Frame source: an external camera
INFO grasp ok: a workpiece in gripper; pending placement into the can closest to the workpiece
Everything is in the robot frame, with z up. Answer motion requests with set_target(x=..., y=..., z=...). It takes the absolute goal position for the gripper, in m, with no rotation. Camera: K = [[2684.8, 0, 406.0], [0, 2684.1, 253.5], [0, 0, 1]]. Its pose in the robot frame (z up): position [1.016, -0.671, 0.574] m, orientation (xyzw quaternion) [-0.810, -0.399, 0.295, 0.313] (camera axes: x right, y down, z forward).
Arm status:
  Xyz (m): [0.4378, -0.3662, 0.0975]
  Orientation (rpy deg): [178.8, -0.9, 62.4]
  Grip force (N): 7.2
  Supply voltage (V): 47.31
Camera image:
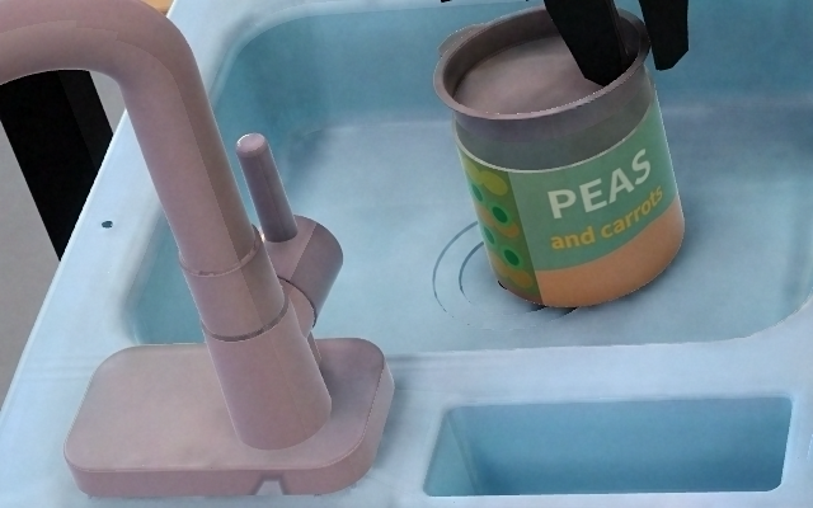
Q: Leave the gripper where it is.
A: set_target(x=0.4378, y=-0.3662, z=0.0975)
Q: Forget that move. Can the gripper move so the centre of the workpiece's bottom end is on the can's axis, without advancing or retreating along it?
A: set_target(x=0.4369, y=-0.3658, z=0.0975)
